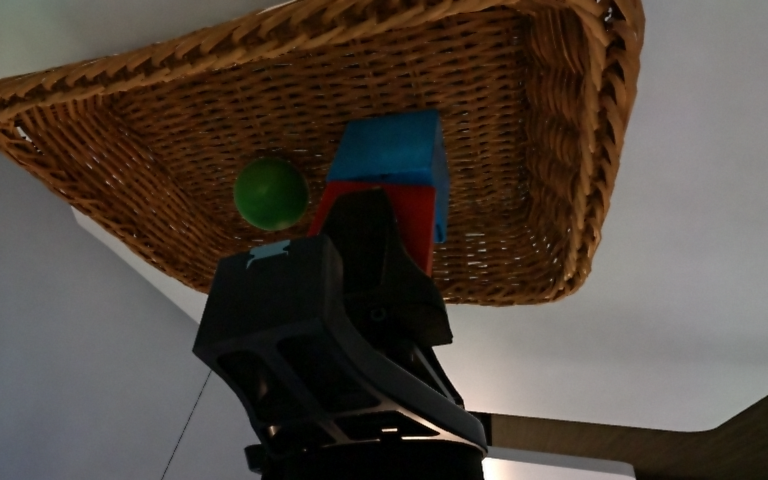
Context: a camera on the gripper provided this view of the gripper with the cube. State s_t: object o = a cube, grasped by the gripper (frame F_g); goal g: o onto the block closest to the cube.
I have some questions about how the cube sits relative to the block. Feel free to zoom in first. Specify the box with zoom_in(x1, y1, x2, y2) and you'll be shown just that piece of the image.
zoom_in(220, 90, 460, 330)
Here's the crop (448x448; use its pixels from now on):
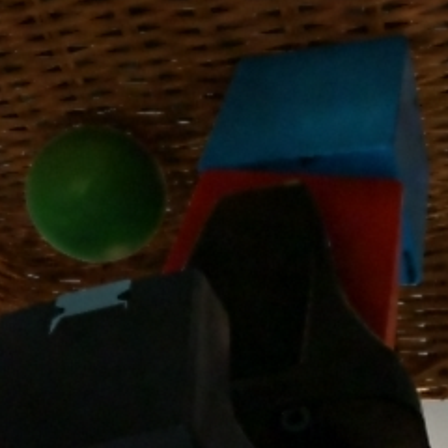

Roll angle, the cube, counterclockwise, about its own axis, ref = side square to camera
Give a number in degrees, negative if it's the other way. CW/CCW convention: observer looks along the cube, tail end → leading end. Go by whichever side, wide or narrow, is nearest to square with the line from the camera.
13

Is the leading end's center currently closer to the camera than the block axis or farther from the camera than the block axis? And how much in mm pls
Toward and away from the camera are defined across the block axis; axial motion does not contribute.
Farther, 3.1 mm

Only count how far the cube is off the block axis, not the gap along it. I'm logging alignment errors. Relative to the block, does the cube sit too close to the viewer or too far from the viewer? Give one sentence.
It sits too far from the viewer.

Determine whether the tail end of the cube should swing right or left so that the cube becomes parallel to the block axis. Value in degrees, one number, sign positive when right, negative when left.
0

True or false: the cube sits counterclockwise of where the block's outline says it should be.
False.

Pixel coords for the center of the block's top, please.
(315, 230)

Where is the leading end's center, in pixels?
(307, 241)

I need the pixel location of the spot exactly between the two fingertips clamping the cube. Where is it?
(284, 286)

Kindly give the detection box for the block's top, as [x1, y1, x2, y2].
[194, 146, 422, 294]

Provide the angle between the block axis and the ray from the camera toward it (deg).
47°

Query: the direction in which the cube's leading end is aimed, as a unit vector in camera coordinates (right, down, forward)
[0.16, -0.76, 0.63]

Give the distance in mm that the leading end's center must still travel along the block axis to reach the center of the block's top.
1.5 mm

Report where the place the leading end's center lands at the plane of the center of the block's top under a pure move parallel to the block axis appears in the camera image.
(308, 237)

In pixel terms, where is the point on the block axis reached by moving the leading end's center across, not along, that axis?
(314, 234)
